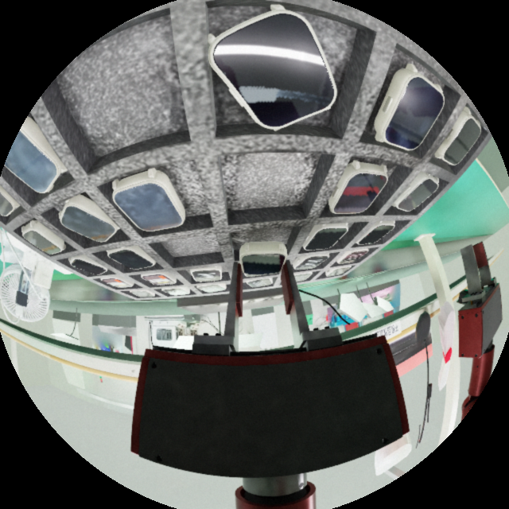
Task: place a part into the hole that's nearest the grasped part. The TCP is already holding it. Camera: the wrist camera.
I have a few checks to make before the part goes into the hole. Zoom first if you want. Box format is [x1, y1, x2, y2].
[200, 170, 340, 310]
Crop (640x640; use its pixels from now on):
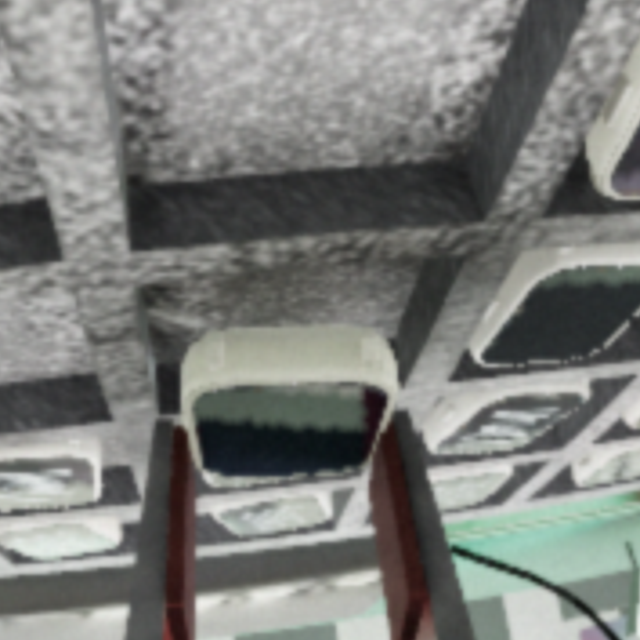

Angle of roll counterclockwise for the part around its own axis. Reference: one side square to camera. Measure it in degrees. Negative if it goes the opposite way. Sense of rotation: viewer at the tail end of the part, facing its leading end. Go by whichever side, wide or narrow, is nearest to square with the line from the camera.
-3

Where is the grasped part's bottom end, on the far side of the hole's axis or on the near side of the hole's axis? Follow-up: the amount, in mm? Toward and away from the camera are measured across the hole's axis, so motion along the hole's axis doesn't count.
Near side, 0.9 mm

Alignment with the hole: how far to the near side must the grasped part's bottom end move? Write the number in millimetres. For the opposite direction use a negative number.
-0.9

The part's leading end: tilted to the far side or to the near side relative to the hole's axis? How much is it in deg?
Far side, 3 degrees

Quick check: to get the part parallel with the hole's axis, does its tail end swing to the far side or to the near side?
Far side

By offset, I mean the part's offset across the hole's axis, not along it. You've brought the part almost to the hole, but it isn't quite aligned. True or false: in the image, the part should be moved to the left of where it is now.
False

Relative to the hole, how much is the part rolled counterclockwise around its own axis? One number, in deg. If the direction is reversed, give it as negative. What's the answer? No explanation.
+2

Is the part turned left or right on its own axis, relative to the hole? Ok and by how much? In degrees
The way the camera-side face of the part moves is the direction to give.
Left, 2 degrees

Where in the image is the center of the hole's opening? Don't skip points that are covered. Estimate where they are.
[293, 345]

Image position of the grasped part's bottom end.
[284, 377]

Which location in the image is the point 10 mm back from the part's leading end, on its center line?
[287, 424]

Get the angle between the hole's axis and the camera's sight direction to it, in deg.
64 degrees

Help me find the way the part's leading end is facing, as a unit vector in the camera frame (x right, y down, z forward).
[-0.03, -0.90, 0.44]

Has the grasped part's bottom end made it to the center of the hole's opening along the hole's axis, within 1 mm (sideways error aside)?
No

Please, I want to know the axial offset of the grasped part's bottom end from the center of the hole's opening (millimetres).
7.0 mm

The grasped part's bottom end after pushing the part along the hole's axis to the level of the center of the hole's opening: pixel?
[279, 345]

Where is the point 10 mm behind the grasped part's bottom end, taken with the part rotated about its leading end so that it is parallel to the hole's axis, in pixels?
[292, 425]
